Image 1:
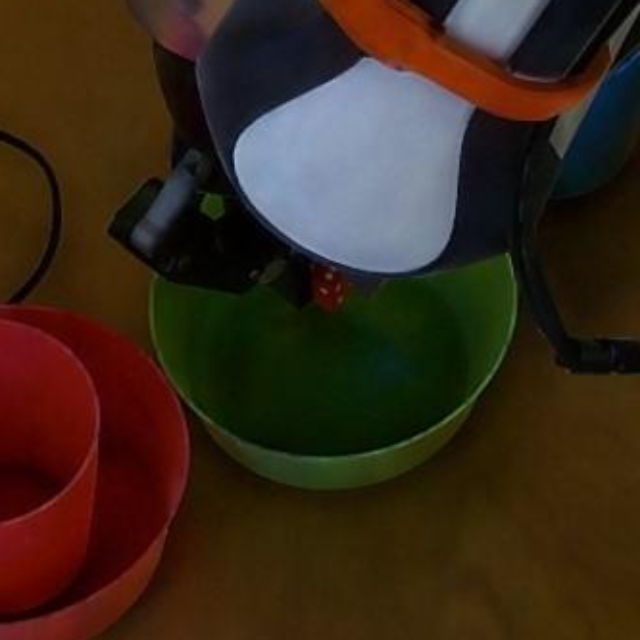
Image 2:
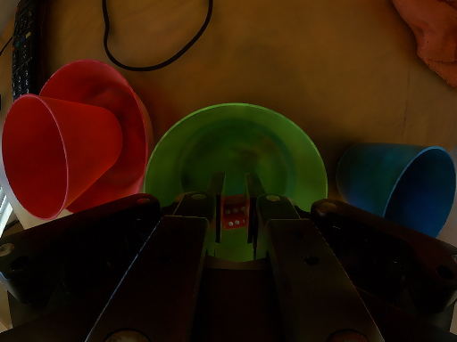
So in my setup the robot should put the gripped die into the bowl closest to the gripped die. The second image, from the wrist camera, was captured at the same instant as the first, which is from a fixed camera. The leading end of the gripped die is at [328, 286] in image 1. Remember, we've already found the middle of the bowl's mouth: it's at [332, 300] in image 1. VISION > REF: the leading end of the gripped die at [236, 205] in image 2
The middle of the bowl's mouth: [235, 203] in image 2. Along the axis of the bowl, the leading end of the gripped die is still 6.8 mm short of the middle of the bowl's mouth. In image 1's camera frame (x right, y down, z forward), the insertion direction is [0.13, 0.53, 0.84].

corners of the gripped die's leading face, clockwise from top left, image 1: [321, 260], [359, 278], [335, 313], [297, 295]
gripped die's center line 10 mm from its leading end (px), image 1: [326, 270]
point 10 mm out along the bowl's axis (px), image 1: [330, 284]
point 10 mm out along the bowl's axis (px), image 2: [235, 210]
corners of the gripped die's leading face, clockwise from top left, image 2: [220, 196], [246, 192], [250, 214], [225, 218]
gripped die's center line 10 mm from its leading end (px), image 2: [235, 213]
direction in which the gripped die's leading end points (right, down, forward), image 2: [0.04, -0.25, 0.97]
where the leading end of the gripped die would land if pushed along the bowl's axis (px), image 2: [235, 201]
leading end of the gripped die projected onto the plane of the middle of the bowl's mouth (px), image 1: [330, 297]

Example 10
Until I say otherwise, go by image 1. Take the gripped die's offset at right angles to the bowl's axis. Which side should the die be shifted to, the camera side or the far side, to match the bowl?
The camera side, 1.3 mm.

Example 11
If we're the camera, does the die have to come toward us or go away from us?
toward us

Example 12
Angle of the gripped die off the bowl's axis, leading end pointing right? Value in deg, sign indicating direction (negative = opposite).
0

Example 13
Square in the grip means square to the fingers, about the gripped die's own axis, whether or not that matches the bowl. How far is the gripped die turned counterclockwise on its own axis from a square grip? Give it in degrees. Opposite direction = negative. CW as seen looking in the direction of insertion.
13

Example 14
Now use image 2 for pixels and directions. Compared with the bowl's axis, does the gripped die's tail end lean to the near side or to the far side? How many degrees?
0°
